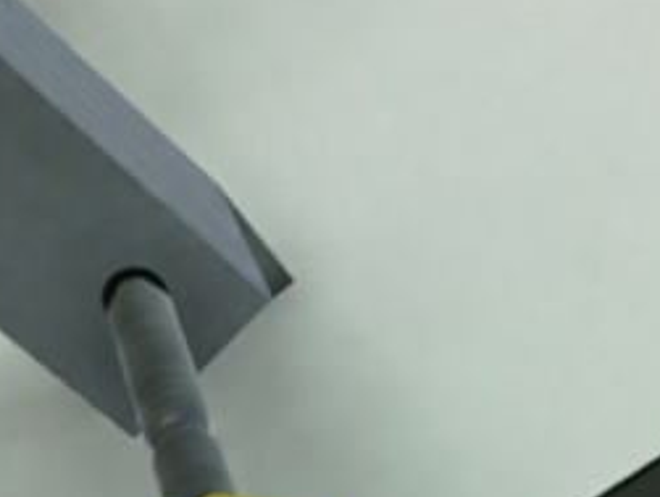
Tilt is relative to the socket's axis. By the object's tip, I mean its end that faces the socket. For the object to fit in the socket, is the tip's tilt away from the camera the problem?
No
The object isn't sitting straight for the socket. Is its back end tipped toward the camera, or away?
Away
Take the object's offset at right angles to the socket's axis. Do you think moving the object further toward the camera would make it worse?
Yes
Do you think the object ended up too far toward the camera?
Yes
